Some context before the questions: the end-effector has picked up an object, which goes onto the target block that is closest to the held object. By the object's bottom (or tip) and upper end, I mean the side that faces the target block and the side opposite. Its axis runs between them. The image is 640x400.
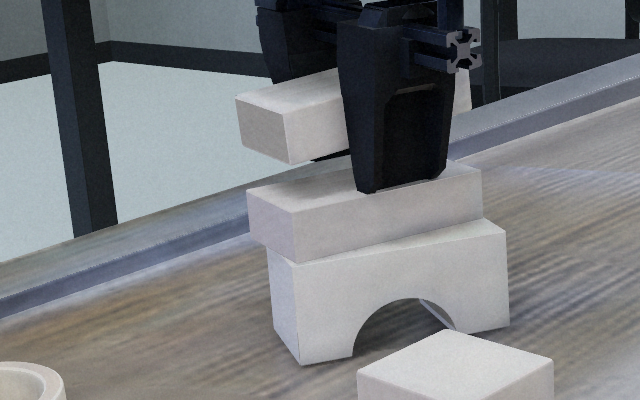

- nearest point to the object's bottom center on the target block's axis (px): [360, 134]
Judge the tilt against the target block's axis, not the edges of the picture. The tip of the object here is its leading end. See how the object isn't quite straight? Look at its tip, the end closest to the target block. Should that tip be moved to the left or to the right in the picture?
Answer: Left
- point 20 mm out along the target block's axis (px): [359, 110]
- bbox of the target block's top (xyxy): [243, 151, 483, 212]
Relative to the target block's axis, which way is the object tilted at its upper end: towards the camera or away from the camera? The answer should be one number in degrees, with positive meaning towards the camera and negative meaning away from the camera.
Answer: 4
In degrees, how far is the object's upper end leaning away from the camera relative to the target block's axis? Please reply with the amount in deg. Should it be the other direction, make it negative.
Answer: -4
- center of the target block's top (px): [363, 179]
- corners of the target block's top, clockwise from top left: [243, 189], [425, 151], [483, 169], [291, 212]
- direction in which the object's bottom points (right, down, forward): [0.13, 0.93, 0.33]
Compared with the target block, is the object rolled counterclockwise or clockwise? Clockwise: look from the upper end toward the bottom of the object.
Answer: counterclockwise
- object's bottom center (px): [358, 128]
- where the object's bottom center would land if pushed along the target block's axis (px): [361, 173]
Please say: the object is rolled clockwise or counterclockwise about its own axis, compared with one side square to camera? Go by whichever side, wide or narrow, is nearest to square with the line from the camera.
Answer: counterclockwise
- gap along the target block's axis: 13.2 mm
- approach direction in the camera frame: [0.08, 0.96, 0.27]
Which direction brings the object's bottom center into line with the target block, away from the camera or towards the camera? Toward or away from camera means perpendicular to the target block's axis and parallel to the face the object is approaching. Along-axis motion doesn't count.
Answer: towards
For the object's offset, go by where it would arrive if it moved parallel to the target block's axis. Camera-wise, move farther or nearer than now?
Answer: Nearer
